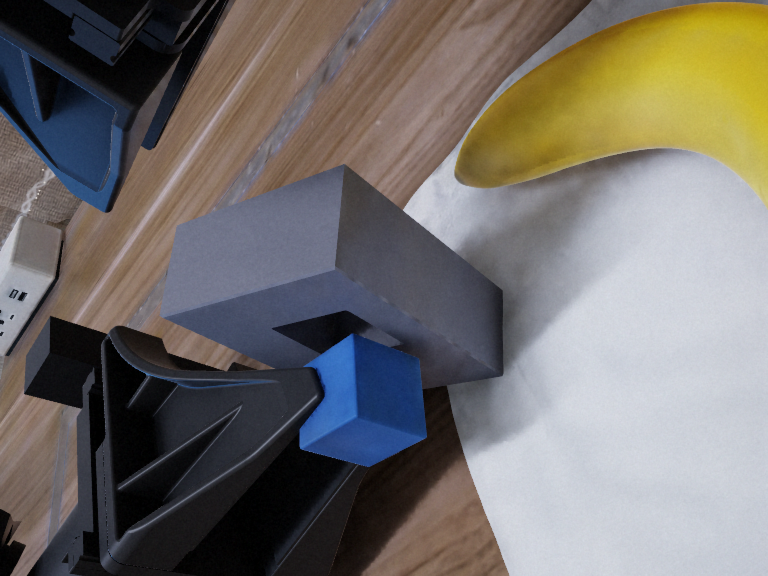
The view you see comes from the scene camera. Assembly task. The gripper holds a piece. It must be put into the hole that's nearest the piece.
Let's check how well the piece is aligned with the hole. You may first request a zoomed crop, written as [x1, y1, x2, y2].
[220, 210, 530, 520]
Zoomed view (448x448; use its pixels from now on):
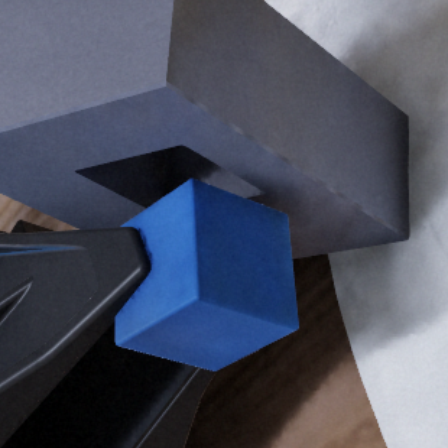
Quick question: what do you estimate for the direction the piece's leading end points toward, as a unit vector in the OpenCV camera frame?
[-0.06, -0.83, 0.56]
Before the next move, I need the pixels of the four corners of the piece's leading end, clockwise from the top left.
(113, 229), (191, 175), (289, 213), (209, 261)
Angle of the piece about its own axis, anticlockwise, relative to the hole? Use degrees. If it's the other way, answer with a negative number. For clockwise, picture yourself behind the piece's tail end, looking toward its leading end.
14
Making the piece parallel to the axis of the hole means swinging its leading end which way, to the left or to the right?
Right
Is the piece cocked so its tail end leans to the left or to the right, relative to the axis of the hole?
Right
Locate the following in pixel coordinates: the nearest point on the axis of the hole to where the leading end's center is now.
(168, 207)
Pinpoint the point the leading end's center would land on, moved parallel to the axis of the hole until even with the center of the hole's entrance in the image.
(203, 196)
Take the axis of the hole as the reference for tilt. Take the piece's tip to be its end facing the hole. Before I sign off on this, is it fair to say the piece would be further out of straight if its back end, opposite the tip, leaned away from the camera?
No
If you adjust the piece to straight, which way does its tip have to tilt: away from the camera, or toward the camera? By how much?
Toward the camera, 9 degrees
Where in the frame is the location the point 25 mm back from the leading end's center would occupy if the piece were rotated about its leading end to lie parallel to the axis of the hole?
(192, 341)
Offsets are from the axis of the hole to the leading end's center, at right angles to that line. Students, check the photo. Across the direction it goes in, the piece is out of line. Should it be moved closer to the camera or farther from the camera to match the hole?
Closer
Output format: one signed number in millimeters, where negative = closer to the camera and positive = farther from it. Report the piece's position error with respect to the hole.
6
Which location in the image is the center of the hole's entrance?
(170, 182)
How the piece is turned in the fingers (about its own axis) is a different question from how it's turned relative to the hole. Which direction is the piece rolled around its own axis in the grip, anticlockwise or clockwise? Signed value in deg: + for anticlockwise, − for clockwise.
0
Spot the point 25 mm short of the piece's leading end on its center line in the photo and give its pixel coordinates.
(207, 334)
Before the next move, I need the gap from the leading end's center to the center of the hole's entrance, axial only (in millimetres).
5 mm
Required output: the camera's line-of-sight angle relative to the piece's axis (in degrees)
61°
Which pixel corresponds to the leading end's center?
(201, 221)
